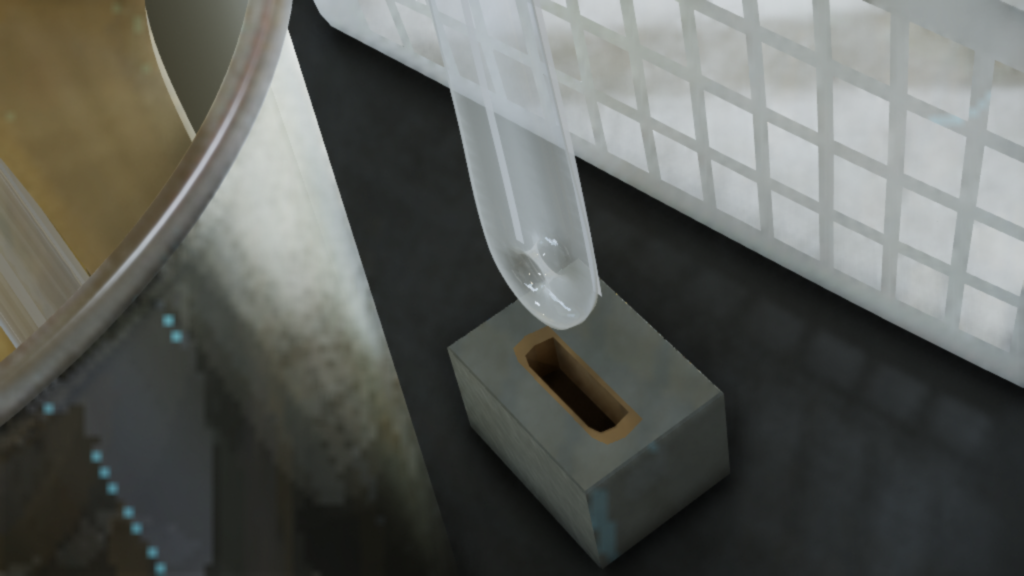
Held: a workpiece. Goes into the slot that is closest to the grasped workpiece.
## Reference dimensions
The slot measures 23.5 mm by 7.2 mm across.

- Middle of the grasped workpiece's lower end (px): [551, 316]
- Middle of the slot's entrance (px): [574, 384]
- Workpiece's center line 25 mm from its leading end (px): [528, 207]
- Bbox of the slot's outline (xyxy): [526, 340, 626, 429]
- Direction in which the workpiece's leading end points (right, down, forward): [0.16, 0.70, 0.70]
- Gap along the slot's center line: 0.0224 m
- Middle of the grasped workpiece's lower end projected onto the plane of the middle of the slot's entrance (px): [567, 392]
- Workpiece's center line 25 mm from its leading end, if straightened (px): [531, 219]
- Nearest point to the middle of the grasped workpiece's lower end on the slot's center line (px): [558, 308]
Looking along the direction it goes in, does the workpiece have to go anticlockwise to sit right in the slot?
No
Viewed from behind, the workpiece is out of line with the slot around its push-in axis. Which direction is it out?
Counterclockwise
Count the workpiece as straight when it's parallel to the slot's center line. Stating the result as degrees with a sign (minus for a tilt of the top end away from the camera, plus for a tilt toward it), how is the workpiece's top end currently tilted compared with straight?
-7°
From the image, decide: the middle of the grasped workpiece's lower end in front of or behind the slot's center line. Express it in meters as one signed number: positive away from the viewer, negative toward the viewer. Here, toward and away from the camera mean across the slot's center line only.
-0.0013
